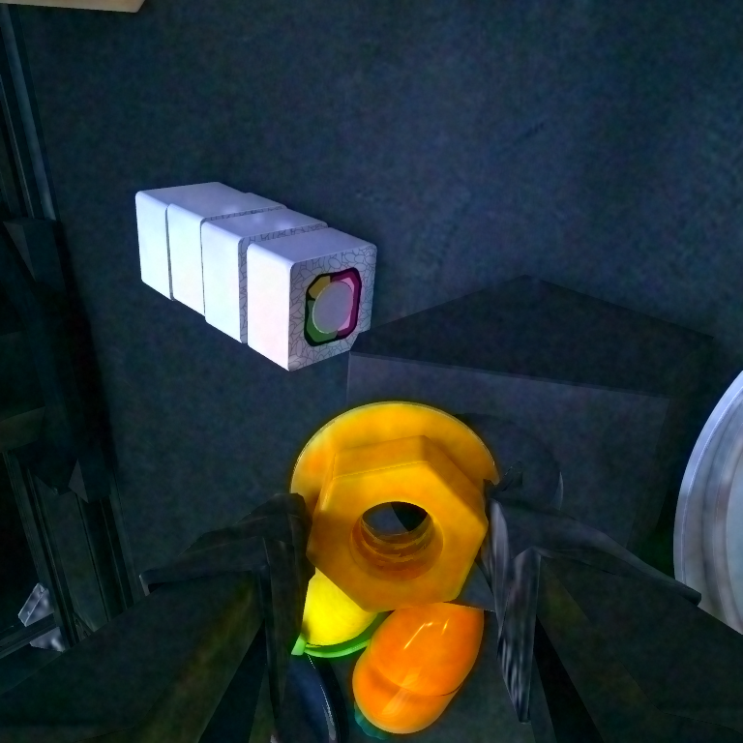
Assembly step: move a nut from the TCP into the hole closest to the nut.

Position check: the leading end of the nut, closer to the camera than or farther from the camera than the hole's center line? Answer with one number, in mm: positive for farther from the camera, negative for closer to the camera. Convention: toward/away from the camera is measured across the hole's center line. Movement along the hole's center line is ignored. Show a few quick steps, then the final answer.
Leading end at [394, 498], hole at [473, 490]
Gap along the axis ≈ 28.4 mm
Pushed straight in, it lands at [414, 417]
Its miss has a component of 63.7 px closer to the camera
Scale that way ≈ 4.18 px/mm
Offset = 63.7 / 4.18 = 15.2 mm
Answer: -15.2

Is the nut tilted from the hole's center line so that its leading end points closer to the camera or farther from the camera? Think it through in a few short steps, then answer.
If it were straight, the nut would be seen about 36° from end-on
It's seen about 30° from end-on
Its tail end leans 36 - 30 = 6° closer to the camera, so its leading end points farther from the camera
Answer: Farther

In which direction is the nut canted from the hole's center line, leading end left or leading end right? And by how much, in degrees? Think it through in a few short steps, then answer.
Leading end at [394, 498]
10 mm back along its center line: [396, 532]
If it were straight, that would be at [385, 536]
The difference has a component of 9.6 px right
At about 6.67 px/mm, that's 9.6 / 6.67 = 1.4 mm
Its tail end leans asin(1.4 / 10) = 8° that way, so its leading end points left
Answer: 8° left

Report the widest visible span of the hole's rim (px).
176

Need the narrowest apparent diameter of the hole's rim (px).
145

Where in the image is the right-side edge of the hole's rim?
[561, 504]

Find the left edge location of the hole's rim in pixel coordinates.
[387, 477]

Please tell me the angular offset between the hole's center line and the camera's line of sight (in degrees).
34

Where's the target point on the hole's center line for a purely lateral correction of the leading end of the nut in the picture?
[468, 584]
